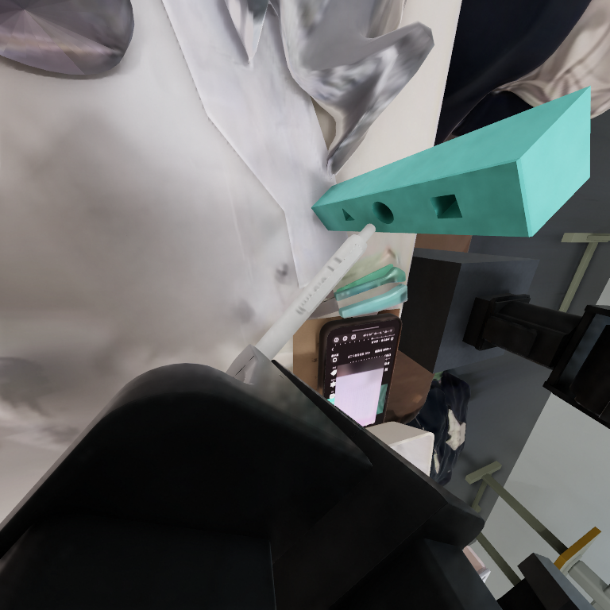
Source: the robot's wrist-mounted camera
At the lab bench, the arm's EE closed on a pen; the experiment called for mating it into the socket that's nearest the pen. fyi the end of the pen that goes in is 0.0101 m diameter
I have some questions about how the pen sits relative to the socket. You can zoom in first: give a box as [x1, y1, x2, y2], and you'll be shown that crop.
[320, 160, 450, 290]
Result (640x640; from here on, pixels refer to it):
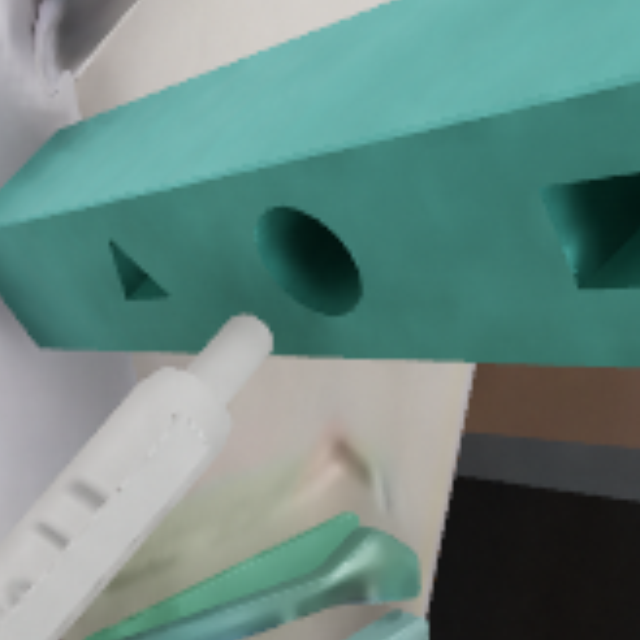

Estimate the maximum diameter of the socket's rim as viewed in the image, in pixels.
133

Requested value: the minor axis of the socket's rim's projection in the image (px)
76

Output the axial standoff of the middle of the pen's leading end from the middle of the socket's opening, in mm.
3.4

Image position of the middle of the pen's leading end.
(255, 330)

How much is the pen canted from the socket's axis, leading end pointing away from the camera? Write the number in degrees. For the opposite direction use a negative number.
1

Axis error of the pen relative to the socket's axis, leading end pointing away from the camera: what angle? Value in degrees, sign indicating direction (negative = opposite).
1

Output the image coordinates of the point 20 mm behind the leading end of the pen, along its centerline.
(119, 486)

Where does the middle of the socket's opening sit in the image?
(306, 263)

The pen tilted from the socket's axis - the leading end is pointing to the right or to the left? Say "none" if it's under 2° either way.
left

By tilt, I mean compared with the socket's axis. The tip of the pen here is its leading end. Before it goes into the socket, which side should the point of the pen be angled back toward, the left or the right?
It should be angled back toward the right.

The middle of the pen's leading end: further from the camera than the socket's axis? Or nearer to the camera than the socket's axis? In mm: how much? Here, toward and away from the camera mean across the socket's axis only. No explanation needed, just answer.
8.0 mm further

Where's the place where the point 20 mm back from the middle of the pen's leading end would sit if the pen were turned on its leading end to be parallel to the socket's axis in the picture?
(110, 479)

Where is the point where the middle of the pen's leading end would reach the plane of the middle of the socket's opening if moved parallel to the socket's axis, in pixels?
(280, 304)
